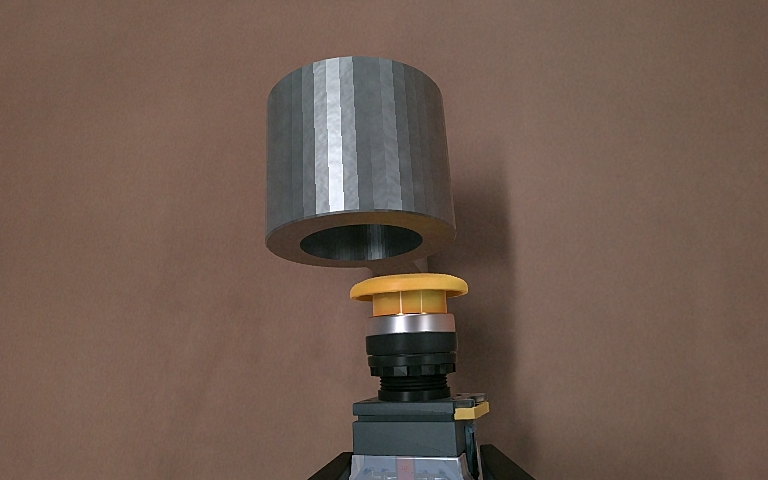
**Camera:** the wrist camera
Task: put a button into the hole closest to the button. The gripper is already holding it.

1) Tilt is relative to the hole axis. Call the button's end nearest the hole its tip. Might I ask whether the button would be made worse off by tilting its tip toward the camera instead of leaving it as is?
Yes

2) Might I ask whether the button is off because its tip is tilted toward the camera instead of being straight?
Yes

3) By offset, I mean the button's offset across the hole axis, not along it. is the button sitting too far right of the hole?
yes

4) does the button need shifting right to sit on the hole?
no
